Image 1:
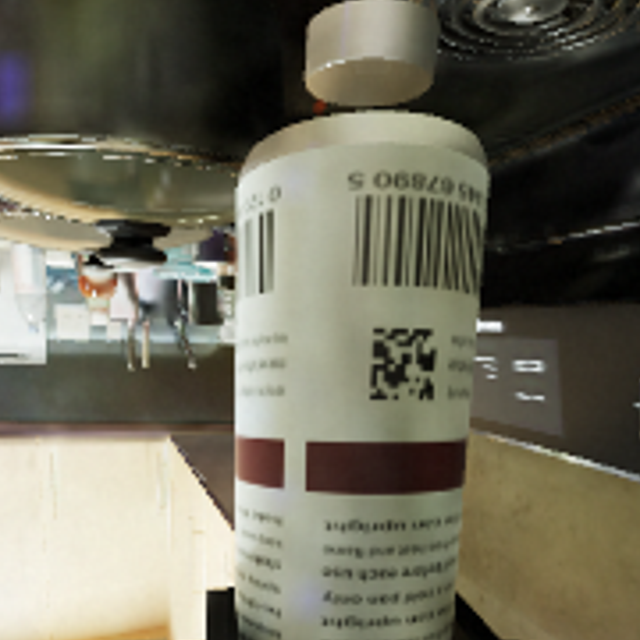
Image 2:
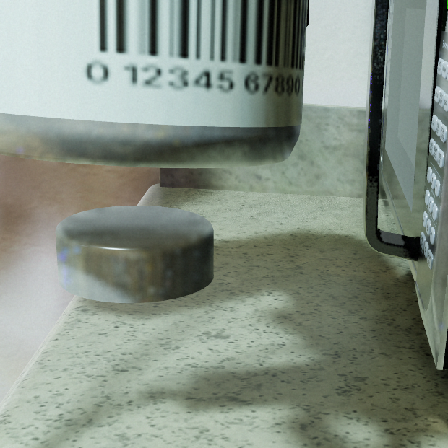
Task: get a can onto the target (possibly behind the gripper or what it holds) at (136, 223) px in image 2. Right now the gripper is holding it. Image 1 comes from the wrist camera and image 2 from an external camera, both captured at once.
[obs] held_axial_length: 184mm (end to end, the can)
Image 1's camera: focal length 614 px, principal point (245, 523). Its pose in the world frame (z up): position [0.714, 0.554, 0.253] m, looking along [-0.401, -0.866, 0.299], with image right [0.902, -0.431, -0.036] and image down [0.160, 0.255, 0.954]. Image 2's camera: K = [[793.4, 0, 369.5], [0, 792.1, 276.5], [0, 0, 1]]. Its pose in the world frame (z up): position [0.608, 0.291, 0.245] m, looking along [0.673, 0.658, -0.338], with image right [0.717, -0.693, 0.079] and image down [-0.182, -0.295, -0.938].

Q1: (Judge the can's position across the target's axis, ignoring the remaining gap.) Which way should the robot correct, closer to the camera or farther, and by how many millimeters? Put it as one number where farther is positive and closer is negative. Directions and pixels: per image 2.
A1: +2.6 mm
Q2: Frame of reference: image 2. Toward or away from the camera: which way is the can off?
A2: Toward the camera
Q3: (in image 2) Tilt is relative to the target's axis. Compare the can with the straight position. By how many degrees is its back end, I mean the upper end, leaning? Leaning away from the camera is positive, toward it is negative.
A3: +6.0°
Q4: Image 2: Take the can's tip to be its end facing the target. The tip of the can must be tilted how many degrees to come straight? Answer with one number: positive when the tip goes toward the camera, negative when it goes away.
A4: -6.0°
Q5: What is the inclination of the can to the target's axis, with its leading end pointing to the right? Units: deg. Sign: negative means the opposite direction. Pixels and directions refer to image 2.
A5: -1.3
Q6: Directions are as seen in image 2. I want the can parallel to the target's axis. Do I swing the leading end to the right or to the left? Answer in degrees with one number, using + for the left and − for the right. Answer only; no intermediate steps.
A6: -1.3
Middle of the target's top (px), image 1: (367, 86)
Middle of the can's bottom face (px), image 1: (360, 162)
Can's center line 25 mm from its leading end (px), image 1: (355, 284)
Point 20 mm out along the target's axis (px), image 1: (358, 194)
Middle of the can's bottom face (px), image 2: (136, 150)
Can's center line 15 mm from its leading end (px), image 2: (136, 54)
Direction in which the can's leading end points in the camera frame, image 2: [-0.07, 0.97, 0.24]
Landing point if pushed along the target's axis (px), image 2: (138, 227)
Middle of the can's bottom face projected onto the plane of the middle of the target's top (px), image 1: (366, 91)
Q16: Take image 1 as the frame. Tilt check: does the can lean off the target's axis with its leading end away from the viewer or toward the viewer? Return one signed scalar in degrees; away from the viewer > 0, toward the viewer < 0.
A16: 5.6
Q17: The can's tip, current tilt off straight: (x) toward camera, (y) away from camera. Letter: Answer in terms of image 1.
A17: y
